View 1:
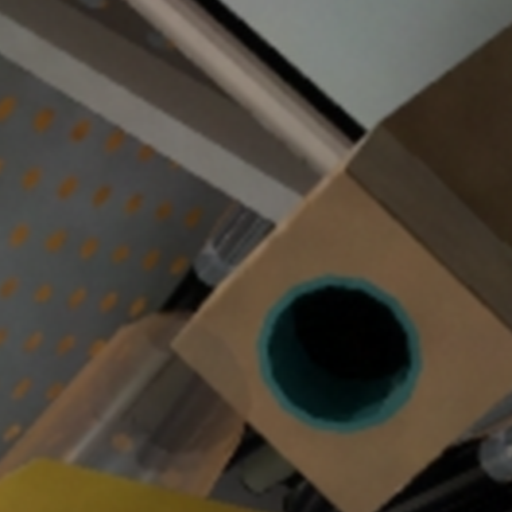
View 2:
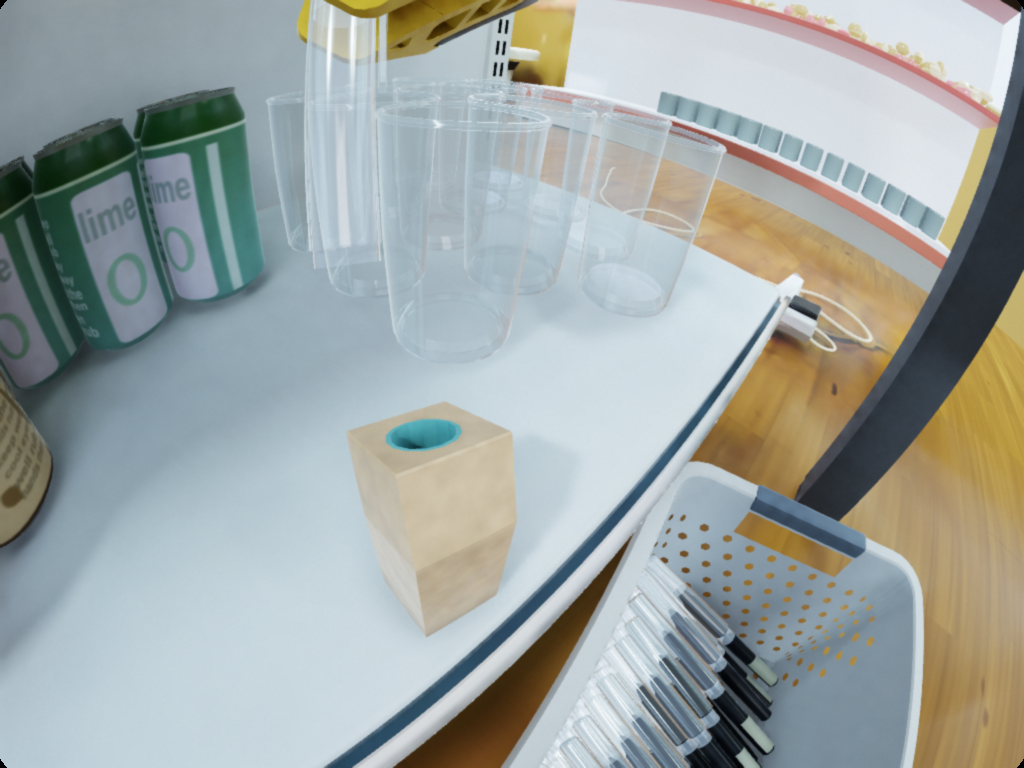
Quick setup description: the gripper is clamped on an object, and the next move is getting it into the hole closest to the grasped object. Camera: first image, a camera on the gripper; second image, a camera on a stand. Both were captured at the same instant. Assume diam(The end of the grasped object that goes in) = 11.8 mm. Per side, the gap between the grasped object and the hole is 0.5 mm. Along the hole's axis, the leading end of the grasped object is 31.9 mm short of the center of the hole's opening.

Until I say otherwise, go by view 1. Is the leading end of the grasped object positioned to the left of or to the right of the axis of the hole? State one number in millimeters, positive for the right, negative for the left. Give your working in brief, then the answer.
Leading end at (179, 382), hole at (338, 355)
Gap along the axis ≈ 31.9 mm
Pushed straight in, it lands at (267, 266)
Its miss has a component of 76.1 px to the left
Scale that way ≈ 11.37 px/mm
Offset = 76.1 / 11.37 = 6.7 mm
Answer: -6.7

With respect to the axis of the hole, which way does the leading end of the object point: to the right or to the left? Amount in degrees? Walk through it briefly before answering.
Leading end at (179, 382)
10 mm back along its center line: (143, 429)
If it were straight, that would be at (143, 429)
The difference has a component of 0.7 px to the right
At about 14.45 px/mm, that's 0.7 / 14.45 = 0.0 mm
Its rear end leans asin(0.0 / 10) = 0° that way
Answer: 0°

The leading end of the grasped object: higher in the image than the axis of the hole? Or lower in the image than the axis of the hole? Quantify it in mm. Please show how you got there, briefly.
Leading end at (179, 382), hole at (338, 355)
Gap along the axis ≈ 31.9 mm
Pushed straight in, it lands at (267, 266)
Its miss has a component of 81.5 px toward the top of the picture
Scale that way ≈ 10.98 px/mm
Offset = 81.5 / 10.98 = 7.4 mm
Answer: 7.4 mm higher

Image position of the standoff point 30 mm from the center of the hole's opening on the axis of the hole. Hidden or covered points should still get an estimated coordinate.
(271, 479)

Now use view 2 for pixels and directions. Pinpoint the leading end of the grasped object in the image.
(347, 264)

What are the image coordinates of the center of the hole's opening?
(423, 433)

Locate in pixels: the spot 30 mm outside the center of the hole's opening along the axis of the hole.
(406, 269)

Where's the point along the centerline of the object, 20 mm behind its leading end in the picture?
(340, 144)

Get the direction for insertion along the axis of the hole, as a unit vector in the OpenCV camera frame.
[0.05, 0.95, 0.31]

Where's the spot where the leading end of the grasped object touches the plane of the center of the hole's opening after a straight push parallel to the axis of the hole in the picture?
(372, 447)
